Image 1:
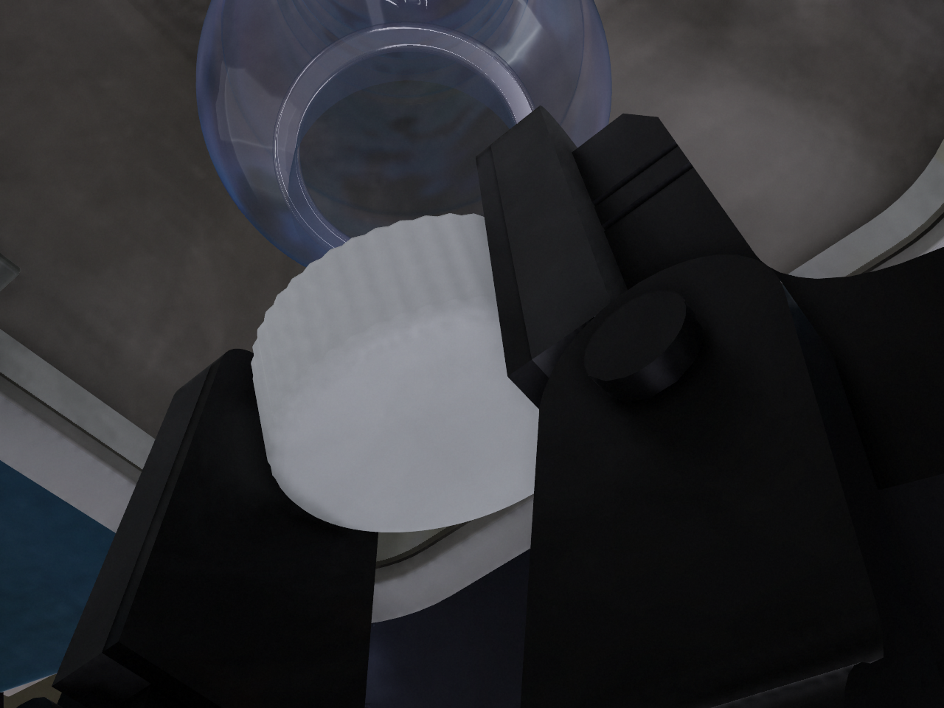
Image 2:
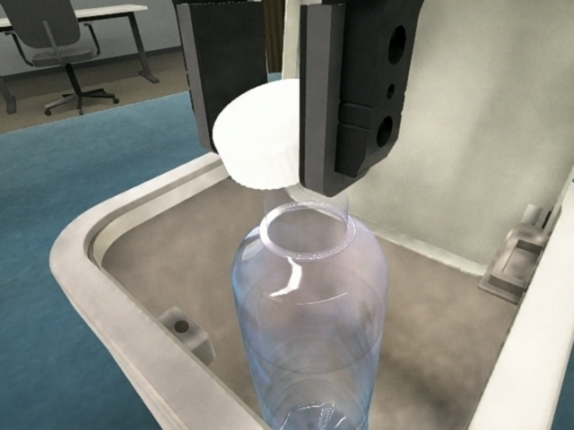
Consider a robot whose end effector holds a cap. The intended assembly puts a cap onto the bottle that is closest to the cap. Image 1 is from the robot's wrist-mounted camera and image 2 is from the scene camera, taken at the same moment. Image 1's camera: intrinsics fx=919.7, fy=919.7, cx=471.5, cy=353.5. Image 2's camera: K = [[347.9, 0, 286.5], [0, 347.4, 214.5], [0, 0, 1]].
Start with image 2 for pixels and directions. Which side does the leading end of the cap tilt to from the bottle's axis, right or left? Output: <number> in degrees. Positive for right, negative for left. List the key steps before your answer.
Leading end at (281, 147)
10 mm back along its center line: (270, 115)
If it were straight, that would be at (278, 110)
The difference has a component of 8.0 px left
At about 4.03 px/mm, that's 8.0 / 4.03 = 2.0 mm
Its rear end leans asin(2.0 / 10) = 12° that way, so its leading end points right
Answer: 12

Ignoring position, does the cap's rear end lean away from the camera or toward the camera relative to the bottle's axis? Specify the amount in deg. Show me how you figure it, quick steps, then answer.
Leading end at (281, 147)
10 mm back along its center line: (270, 115)
If it were straight, that would be at (278, 110)
The difference has a component of 3.1 px toward the camera
At about 1.37 px/mm, that's 3.1 / 1.37 = 2.3 mm
Its rear end leans asin(2.3 / 10) = 13° that way, so its leading end points away from the camera
Answer: toward, 13 degrees

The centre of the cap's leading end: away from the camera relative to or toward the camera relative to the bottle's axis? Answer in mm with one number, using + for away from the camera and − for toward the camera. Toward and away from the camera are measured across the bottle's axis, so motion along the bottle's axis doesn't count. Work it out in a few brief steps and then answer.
Image 2: leading end at (281, 147), bottle at (306, 225)
Image 1: leading end at (424, 345), bottle at (409, 161)
Let g be the gap along the axis, d the offset away from image 2's camera, and s the offset to the right in image 2
s ≈ -5.8 mm
In image 2 it looks 21.3 mm out along the axis: 0.8 g + 0.61 d + 0.02 s = 21.3
In image 1 it looks 0.5 mm across the axis (right is positive): -0.99 d + 0.17 s = 0.5
Solving: g = 27.9 mm, d = -1.5 mm
Answer: -1.5
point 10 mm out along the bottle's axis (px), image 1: (411, 200)
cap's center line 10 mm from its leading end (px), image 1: (451, 429)
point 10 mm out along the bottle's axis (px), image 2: (305, 199)
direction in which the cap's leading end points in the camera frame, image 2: [0.26, 0.63, 0.73]
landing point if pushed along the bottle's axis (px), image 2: (288, 229)
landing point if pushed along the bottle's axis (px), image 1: (416, 209)
